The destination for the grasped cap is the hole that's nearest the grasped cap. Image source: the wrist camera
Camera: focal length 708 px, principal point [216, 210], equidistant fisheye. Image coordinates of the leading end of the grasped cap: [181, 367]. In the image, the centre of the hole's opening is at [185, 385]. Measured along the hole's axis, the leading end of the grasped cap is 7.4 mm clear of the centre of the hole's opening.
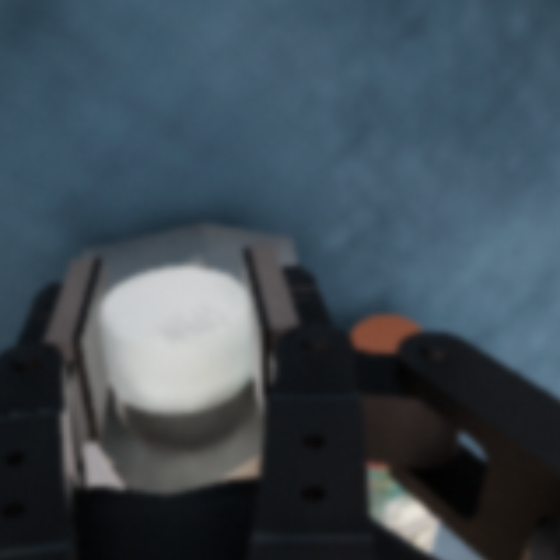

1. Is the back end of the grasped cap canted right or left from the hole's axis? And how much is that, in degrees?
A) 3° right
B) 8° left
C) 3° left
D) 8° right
D
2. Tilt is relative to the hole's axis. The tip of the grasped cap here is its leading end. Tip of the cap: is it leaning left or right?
Left.
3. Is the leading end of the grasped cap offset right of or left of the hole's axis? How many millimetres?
right, 0.2 mm
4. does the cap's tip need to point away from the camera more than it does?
yes
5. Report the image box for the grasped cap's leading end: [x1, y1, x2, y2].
[108, 327, 254, 414]
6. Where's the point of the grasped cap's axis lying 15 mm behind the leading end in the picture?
[173, 307]
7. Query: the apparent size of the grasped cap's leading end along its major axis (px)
146 px
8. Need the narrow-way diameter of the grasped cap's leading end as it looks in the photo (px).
86 px
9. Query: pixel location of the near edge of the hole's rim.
[204, 448]
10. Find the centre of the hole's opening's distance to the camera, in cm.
15.5 cm
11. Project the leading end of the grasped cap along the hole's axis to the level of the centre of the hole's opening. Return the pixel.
[186, 384]
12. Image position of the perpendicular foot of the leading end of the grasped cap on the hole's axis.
[180, 368]
